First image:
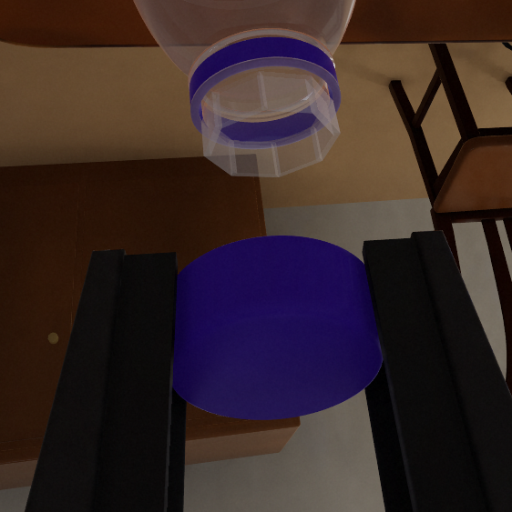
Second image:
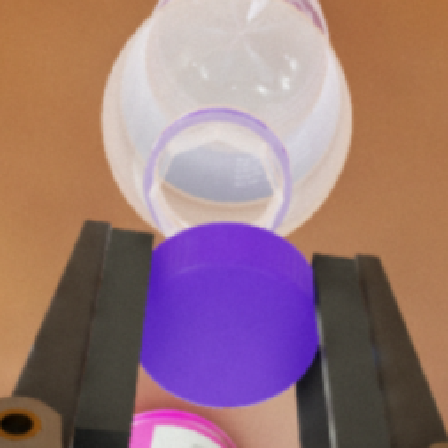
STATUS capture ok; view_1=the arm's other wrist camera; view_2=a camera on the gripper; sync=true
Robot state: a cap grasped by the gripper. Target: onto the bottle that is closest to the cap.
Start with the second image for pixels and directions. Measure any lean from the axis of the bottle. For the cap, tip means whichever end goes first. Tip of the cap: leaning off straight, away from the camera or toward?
Toward
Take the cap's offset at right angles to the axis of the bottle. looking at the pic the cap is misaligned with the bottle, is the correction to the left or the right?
to the left
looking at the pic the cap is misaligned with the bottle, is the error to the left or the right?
to the right
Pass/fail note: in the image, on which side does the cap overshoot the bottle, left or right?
Right
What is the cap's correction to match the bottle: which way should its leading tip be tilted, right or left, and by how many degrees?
Right, 2.8 degrees
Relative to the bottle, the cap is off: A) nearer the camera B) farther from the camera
B
